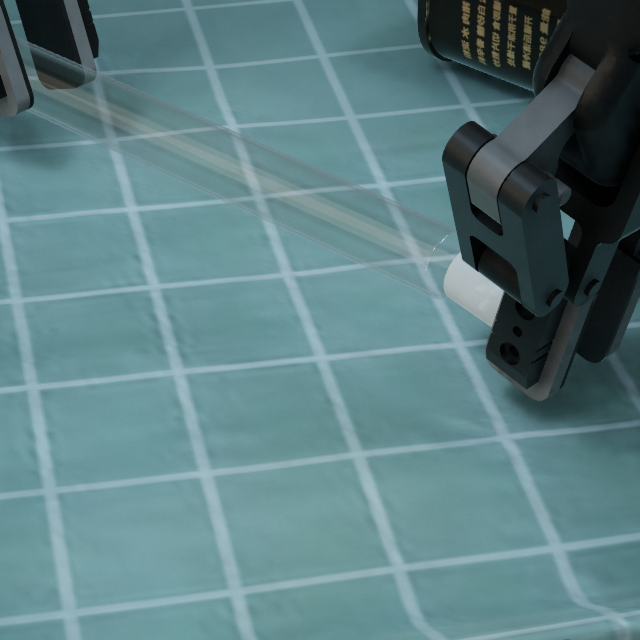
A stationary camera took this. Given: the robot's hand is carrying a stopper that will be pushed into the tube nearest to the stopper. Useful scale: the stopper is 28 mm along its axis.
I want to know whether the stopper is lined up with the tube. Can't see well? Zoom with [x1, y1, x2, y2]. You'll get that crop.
[420, 200, 550, 330]
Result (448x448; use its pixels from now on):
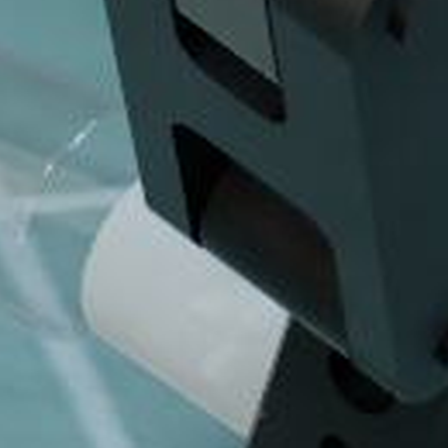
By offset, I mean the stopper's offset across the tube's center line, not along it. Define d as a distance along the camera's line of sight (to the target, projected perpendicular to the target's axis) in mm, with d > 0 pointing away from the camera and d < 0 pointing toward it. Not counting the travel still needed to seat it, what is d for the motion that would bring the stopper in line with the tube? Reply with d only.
-2.9
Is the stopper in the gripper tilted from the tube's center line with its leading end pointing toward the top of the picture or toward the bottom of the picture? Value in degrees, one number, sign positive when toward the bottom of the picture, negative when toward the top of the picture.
-5.6
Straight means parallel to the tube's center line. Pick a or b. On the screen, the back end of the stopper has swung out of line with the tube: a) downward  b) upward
a
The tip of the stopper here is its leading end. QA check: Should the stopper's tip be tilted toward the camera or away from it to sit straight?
The tip should be tilted 5.2° away from the camera.
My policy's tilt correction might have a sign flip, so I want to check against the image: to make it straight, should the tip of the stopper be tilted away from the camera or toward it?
The tip should be tilted away from the camera.
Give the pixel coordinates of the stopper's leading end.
[142, 243]
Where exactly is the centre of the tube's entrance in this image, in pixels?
[103, 224]
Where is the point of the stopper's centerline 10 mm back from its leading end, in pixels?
[241, 301]
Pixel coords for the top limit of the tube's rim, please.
[151, 118]
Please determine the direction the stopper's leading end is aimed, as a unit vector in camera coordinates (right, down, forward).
[-0.73, -0.46, 0.50]
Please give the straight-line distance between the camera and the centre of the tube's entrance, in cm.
65.2 cm
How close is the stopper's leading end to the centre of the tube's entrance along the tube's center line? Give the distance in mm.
2.2 mm
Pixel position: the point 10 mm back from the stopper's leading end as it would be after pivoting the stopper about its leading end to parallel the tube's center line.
[241, 287]
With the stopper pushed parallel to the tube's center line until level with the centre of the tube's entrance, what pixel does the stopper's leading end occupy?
[121, 234]
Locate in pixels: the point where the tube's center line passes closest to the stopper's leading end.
[124, 234]
